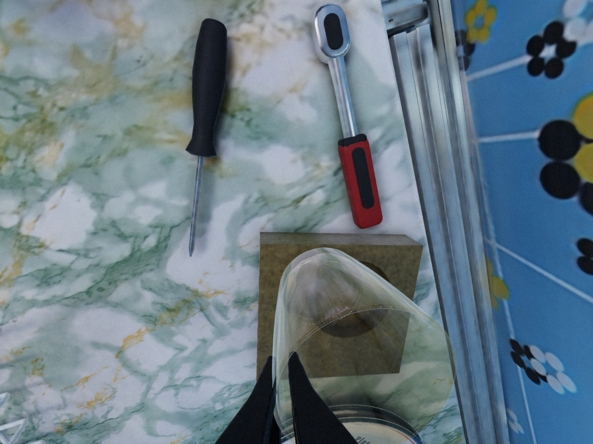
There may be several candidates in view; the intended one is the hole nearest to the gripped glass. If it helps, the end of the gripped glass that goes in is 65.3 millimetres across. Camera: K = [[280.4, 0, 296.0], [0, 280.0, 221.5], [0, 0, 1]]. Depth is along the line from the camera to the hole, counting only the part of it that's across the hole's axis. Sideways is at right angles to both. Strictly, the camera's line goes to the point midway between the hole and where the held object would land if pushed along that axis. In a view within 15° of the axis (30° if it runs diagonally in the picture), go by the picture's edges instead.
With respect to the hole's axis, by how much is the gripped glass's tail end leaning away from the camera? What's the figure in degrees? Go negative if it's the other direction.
1

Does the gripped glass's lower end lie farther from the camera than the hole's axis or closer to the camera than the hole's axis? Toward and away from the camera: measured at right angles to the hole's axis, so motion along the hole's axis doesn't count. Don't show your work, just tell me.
Closer

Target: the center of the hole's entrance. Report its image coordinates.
(351,300)

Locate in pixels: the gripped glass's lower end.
(320,285)

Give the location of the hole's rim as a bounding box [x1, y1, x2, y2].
[308, 260, 392, 337]

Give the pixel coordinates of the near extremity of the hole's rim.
(333,266)

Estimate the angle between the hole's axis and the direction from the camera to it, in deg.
36°

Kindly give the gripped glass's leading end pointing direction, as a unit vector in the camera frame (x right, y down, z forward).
[-0.14, -0.28, 0.95]

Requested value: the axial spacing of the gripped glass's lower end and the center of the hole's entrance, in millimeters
0.7 mm

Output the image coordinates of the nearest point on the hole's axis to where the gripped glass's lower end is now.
(351,301)

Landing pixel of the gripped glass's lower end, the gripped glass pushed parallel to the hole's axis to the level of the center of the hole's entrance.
(320,284)
